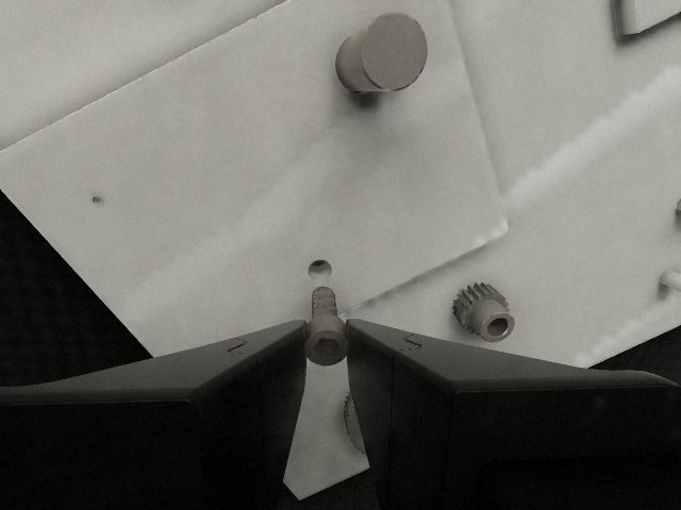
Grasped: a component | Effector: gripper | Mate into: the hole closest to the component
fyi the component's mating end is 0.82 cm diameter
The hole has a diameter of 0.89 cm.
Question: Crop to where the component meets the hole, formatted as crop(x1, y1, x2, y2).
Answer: crop(230, 220, 380, 370)
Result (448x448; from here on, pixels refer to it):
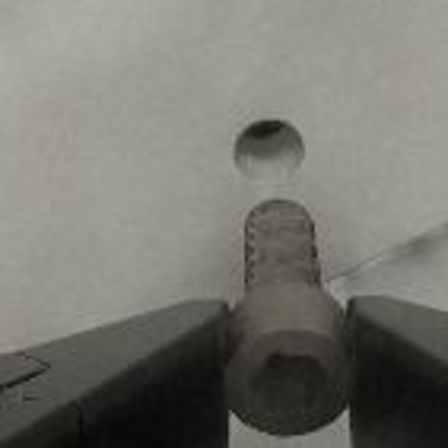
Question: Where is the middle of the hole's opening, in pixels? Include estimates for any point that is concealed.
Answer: (269, 152)
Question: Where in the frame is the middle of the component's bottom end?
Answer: (279, 228)
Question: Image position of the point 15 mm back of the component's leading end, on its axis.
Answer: (284, 302)
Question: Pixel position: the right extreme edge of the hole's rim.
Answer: (303, 144)
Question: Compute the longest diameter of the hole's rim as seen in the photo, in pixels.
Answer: 69 px
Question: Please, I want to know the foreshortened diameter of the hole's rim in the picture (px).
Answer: 62 px
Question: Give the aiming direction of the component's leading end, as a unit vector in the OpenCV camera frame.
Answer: [-0.08, -0.41, 0.91]
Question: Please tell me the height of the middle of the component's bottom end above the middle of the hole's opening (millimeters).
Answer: 16.6 mm
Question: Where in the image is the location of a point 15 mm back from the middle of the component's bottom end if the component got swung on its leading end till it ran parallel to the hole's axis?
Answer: (295, 300)
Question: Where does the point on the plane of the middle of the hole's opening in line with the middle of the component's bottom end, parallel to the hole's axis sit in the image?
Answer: (265, 165)
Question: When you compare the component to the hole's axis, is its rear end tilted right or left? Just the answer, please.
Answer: Left
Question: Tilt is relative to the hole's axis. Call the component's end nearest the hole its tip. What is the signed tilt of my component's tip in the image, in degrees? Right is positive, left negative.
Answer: 4°
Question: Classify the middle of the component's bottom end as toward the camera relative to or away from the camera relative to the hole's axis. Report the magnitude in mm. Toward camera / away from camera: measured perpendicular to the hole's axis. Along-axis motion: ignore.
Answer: Away, 1.6 mm
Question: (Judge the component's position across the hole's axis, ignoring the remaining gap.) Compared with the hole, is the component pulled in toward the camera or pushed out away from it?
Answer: Pushed out
